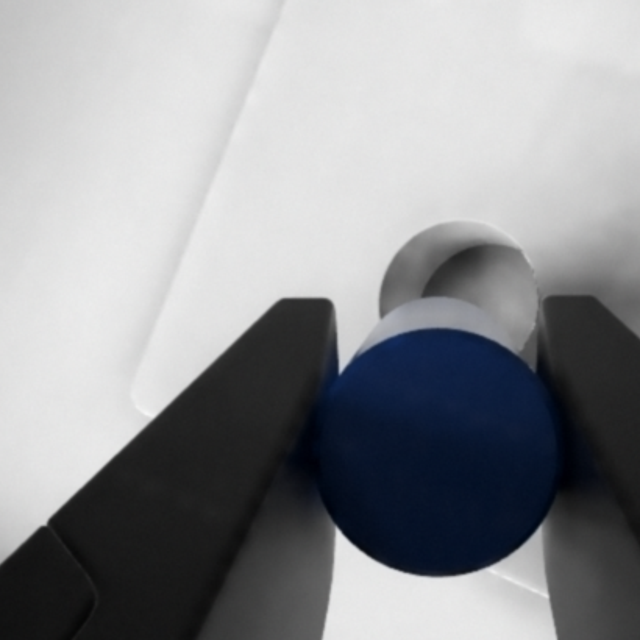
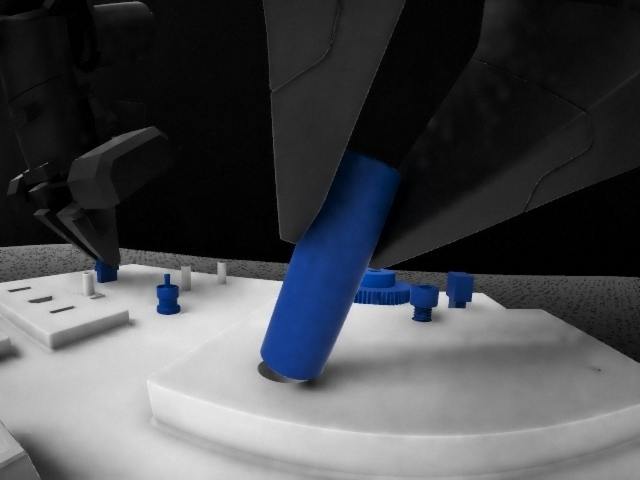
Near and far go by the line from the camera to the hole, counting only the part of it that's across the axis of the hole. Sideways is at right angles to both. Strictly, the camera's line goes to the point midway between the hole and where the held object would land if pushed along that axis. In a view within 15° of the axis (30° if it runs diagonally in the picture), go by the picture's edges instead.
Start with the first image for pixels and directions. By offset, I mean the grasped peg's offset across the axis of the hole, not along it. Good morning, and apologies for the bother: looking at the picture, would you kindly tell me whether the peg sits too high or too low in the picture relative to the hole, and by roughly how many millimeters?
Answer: Too low, by 8 mm
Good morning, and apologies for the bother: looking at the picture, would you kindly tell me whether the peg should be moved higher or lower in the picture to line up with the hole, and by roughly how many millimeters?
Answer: Higher, by 8 mm
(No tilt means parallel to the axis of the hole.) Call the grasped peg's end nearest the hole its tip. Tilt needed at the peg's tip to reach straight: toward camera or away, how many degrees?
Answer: Toward, 19°
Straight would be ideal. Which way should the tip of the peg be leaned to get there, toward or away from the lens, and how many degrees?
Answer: Toward the lens, 19°
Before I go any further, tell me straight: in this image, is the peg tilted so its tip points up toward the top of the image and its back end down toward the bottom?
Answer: Yes
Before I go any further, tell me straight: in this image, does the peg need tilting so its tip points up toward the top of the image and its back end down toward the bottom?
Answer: No
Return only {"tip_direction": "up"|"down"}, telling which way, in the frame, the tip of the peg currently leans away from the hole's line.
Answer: {"tip_direction": "up"}
